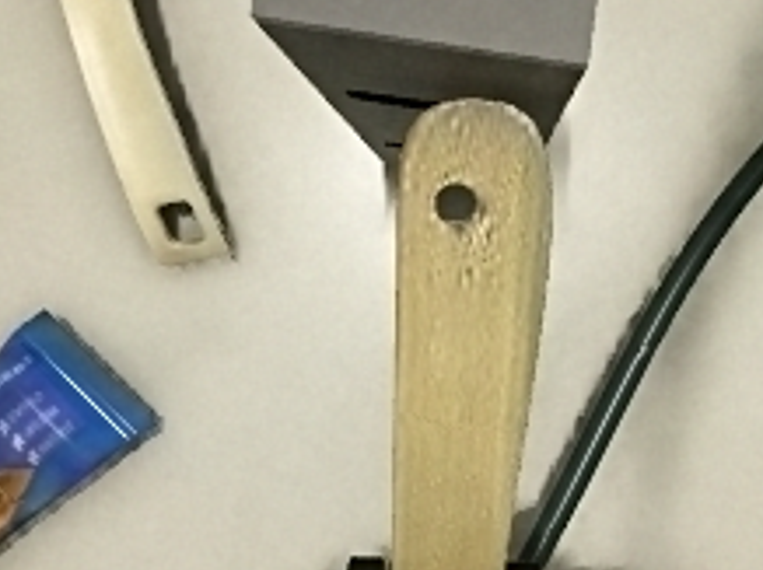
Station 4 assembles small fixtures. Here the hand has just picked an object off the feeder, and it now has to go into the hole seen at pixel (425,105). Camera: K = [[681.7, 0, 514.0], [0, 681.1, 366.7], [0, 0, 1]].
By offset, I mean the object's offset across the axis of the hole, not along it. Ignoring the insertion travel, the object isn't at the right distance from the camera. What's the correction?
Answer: Move it farther from the camera.
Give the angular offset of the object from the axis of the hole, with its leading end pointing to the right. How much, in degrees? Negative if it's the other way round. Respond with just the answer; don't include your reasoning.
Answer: -4
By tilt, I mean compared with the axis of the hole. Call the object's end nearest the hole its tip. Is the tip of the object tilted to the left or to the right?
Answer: The tip is tilted to the left.
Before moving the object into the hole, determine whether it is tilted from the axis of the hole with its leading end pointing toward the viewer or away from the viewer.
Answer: Toward
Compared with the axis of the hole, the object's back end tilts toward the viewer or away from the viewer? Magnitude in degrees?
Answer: Away, 8°
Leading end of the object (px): (480, 99)
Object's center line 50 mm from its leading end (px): (466, 373)
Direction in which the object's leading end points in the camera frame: [0.07, -0.96, -0.28]
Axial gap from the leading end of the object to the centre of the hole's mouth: 0.0016 m
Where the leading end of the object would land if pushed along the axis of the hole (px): (481, 89)
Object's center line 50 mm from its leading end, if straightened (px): (448, 380)
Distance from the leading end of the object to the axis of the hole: 0.0214 m
